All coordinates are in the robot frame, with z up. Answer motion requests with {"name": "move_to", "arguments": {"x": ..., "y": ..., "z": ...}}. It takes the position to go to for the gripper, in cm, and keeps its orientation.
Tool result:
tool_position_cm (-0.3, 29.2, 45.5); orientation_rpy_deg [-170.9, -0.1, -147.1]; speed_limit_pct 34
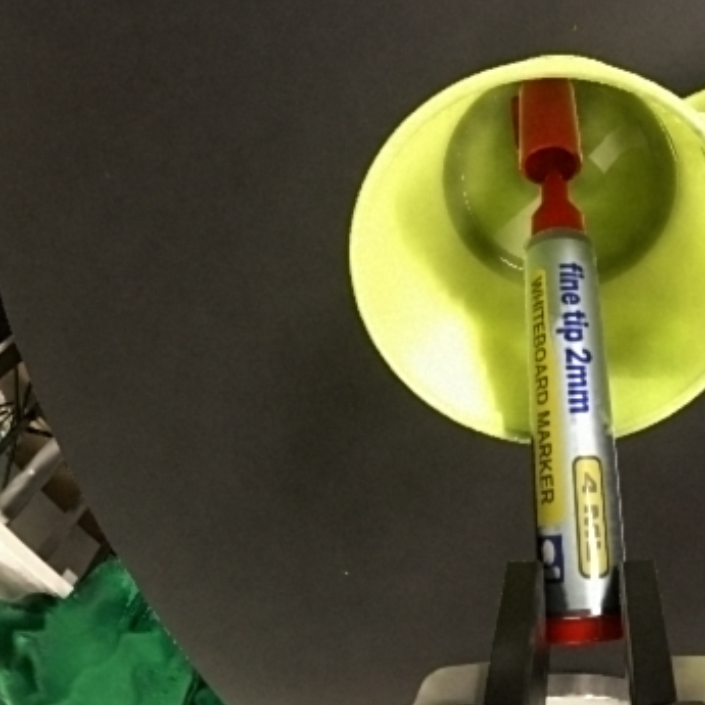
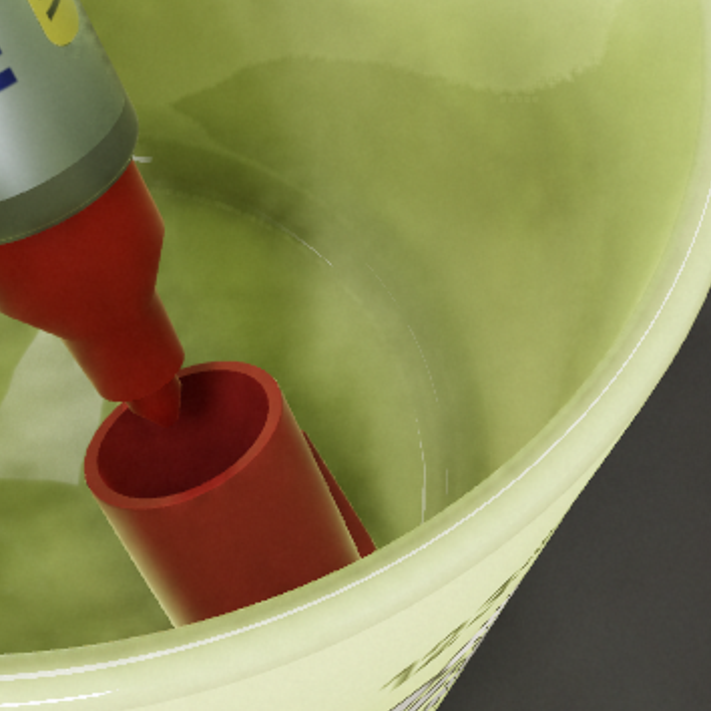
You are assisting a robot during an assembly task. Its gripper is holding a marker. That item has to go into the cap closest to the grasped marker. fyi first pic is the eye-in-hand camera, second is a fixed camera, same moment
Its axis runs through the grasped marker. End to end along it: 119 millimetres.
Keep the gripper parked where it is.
{"name": "move_to", "arguments": {"x": -0.3, "y": 29.2, "z": 45.5}}
